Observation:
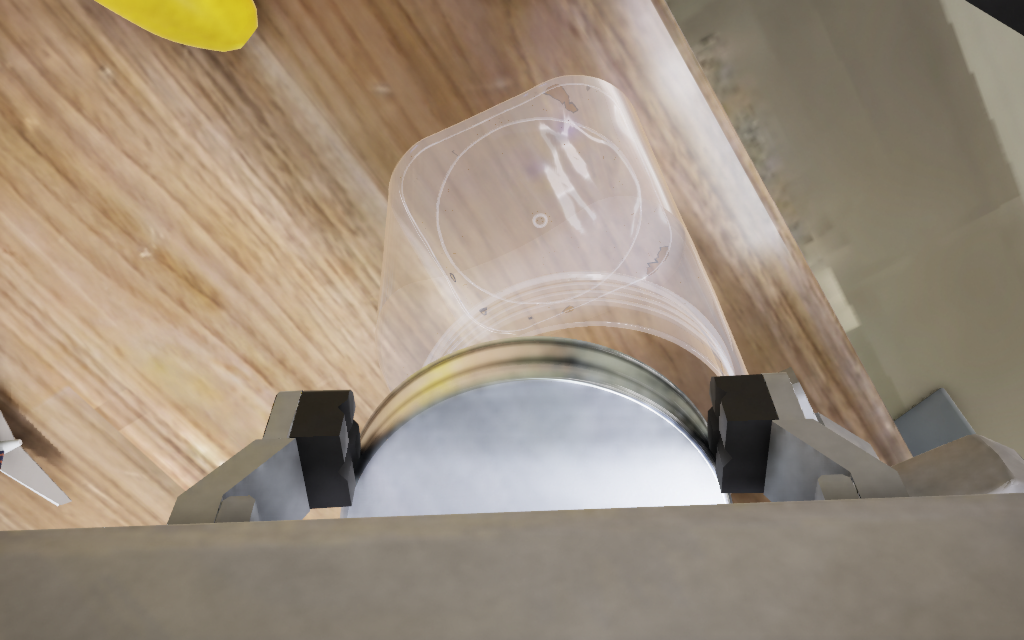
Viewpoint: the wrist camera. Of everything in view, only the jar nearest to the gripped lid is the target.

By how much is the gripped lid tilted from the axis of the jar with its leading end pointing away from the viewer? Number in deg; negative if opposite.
6
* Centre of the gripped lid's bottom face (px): (535, 504)
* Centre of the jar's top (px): (584, 460)
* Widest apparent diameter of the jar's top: 331 px
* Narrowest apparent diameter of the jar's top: 255 px
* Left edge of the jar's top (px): (420, 483)
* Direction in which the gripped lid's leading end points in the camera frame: [0.01, -0.44, 0.90]
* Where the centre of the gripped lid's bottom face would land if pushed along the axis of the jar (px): (531, 465)
